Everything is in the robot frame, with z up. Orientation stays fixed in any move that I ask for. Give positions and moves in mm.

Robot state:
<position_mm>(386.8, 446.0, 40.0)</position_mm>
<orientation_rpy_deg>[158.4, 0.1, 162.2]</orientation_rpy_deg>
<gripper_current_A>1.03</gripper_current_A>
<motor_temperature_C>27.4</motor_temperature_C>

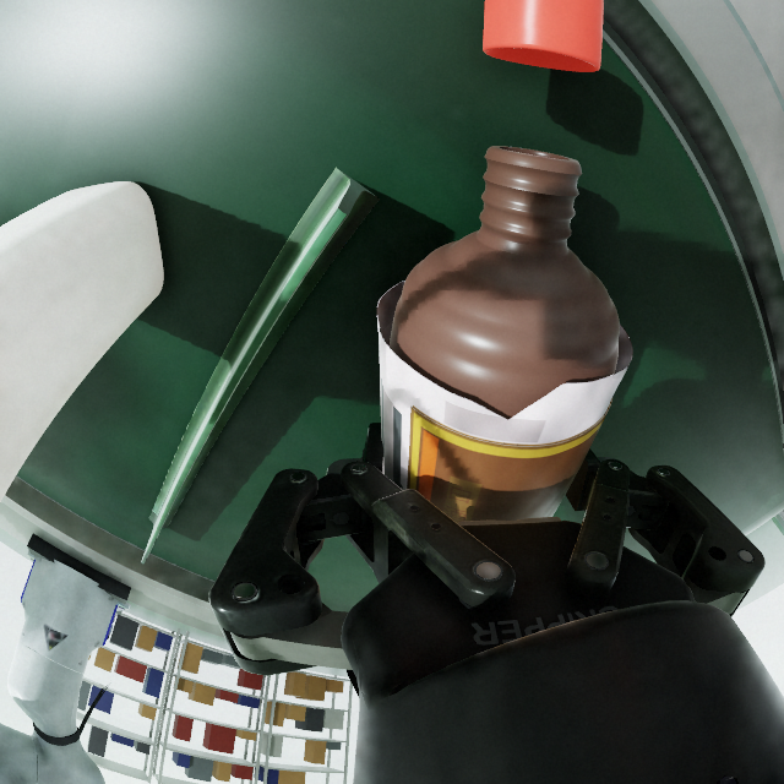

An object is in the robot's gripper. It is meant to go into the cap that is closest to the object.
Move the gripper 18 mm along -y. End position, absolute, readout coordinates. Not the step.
(386.8, 428.0, 40.0)
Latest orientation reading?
[158.4, 0.1, 162.2]
